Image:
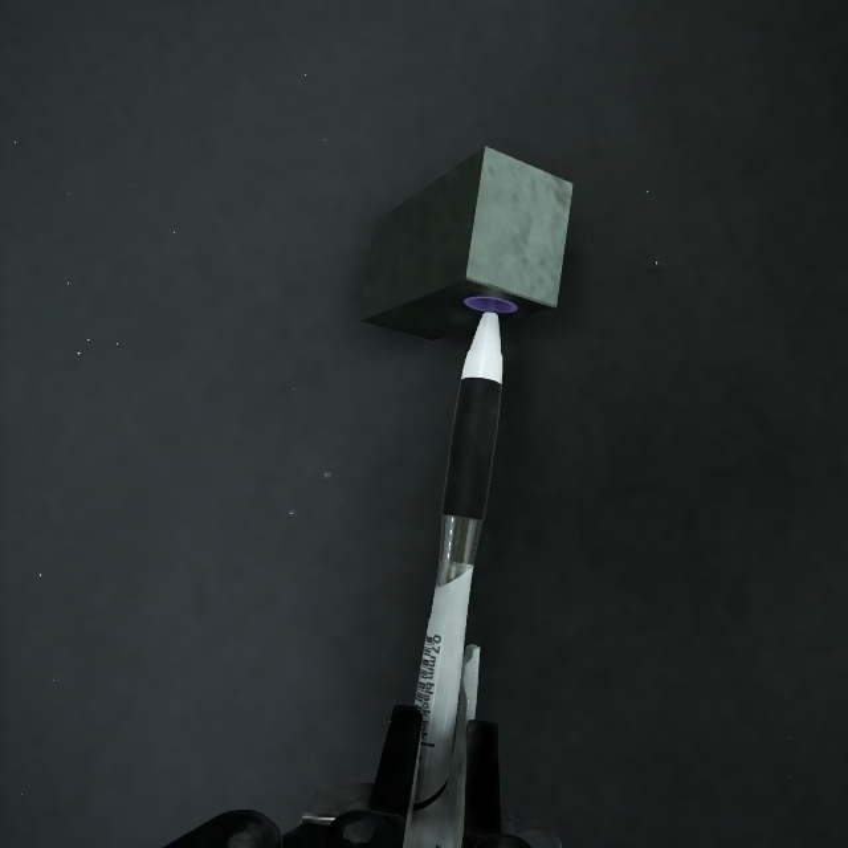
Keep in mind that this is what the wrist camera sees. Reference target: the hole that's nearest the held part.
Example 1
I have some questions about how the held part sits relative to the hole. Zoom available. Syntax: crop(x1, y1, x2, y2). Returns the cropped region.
crop(440, 270, 620, 450)
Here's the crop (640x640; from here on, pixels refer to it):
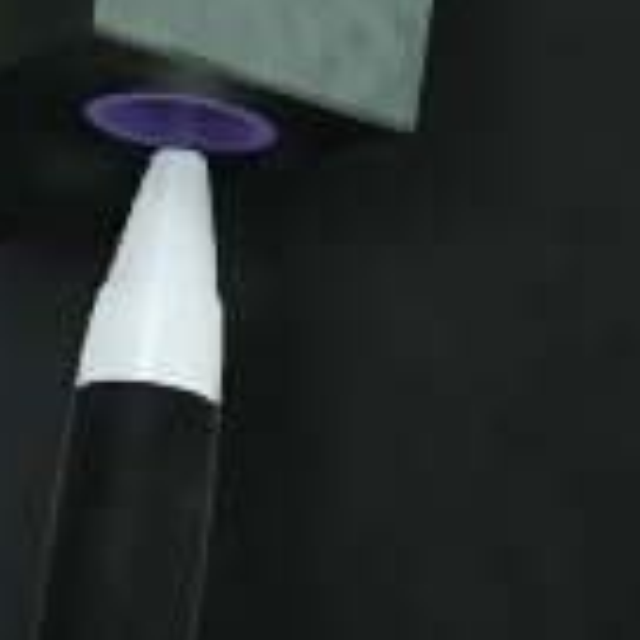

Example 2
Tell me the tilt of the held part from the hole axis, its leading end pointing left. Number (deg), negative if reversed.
0

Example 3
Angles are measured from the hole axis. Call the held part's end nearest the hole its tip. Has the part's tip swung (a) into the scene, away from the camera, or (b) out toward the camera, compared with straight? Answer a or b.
a

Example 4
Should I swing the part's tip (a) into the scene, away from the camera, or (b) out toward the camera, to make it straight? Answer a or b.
b
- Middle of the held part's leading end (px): [180, 157]
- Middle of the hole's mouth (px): [180, 123]
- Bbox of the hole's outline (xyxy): [103, 99, 257, 146]
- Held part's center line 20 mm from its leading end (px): [143, 419]
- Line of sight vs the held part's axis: 69°
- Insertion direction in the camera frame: [0.15, -0.98, 0.10]
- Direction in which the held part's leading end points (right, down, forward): [0.15, -0.97, 0.19]
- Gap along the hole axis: 3 mm
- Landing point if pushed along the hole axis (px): [186, 115]
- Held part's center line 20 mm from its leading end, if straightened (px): [141, 424]
